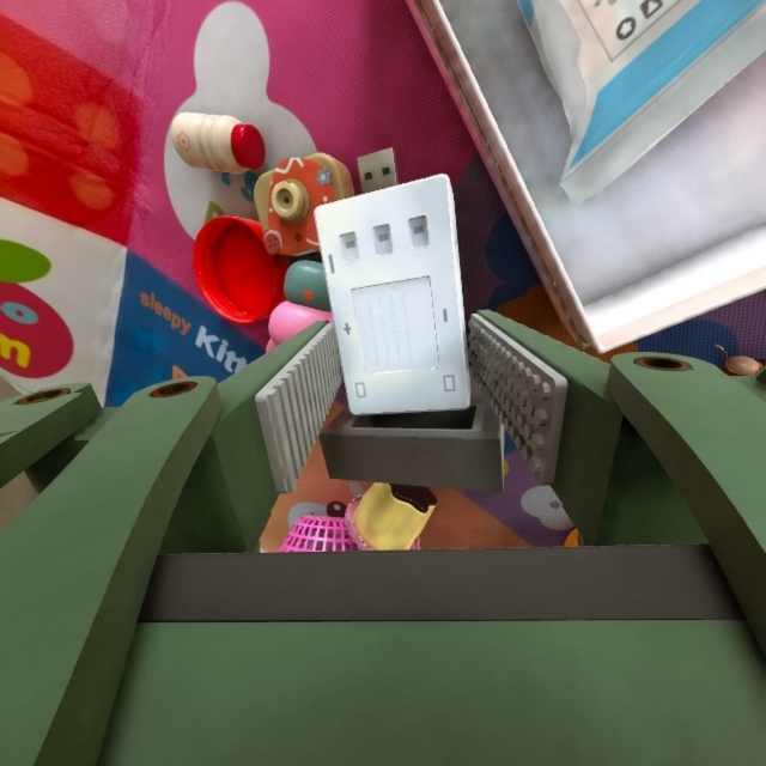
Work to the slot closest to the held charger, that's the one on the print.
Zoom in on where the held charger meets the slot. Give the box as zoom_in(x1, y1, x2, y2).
zoom_in(190, 50, 590, 450)
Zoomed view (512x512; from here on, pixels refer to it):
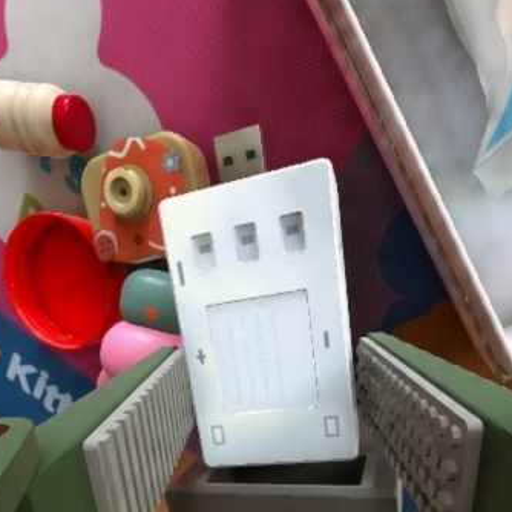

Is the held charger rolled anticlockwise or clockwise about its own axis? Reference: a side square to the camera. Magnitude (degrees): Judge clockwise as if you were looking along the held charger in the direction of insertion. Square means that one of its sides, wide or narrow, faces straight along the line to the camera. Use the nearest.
13° clockwise

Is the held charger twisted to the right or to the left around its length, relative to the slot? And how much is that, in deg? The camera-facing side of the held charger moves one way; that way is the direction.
5° right

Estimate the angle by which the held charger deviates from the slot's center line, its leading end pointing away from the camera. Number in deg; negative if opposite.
-5

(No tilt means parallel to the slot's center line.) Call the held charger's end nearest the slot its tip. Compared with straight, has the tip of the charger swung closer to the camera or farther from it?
closer

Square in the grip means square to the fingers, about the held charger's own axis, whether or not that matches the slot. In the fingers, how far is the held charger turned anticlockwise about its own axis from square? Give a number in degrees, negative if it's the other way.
-13

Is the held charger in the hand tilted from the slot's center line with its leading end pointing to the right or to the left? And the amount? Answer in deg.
1° left

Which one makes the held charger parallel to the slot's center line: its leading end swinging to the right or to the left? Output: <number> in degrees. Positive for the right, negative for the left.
1

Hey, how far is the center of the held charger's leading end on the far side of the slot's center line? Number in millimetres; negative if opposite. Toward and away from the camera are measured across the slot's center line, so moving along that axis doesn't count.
2

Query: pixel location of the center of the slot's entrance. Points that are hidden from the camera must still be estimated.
x=285, y=468

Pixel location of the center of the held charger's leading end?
x=283, y=454

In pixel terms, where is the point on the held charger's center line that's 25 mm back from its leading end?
x=272, y=372

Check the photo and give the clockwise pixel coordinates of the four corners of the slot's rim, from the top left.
x=228, y=455, x=366, y=454, x=360, y=485, x=204, y=483

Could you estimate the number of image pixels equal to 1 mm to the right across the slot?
3.4

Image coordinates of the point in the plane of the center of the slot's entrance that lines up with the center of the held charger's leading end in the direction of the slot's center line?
x=285, y=466

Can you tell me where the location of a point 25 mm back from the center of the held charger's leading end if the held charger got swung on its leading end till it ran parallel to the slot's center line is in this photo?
x=271, y=373
